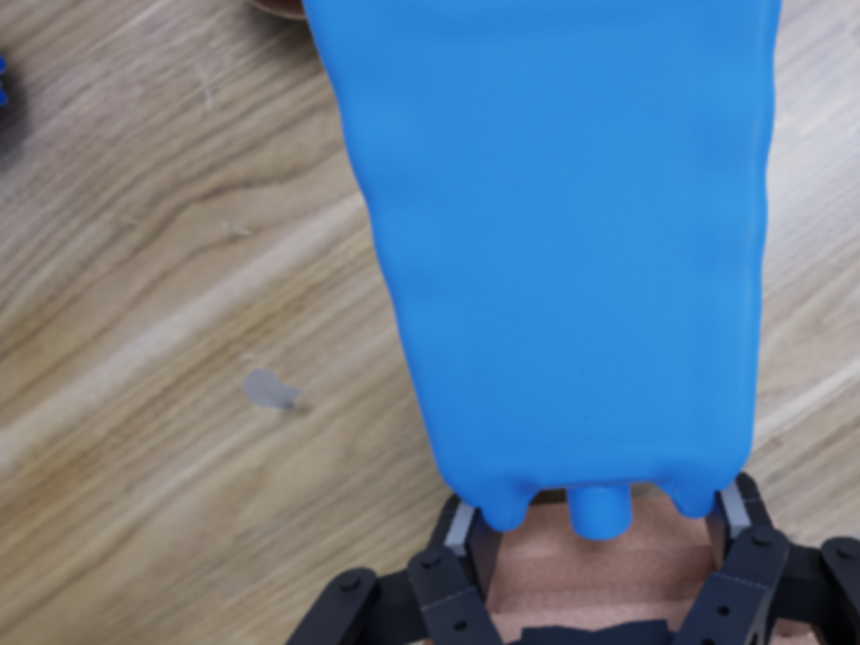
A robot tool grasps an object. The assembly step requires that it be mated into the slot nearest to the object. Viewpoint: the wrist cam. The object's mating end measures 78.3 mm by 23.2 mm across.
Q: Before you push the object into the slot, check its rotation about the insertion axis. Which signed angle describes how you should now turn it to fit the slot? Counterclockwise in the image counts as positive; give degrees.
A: +2°

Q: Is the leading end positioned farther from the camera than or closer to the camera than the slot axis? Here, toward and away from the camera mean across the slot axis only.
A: farther

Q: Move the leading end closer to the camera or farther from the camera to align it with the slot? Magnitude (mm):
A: closer, 1.8 mm

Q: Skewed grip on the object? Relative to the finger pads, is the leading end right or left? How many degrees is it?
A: 0°

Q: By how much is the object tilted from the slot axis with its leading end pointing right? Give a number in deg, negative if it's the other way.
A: 1

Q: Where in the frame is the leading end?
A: [601, 521]

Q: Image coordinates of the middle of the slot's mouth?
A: [607, 577]

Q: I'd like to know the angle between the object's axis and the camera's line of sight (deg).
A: 52°

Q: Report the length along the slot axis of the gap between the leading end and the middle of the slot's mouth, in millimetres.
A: 22.3 mm

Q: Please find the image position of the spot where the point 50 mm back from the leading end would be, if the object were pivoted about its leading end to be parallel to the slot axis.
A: [588, 374]

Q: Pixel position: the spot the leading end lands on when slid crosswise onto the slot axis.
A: [603, 525]

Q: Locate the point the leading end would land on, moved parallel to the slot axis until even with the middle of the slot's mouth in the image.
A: [606, 573]
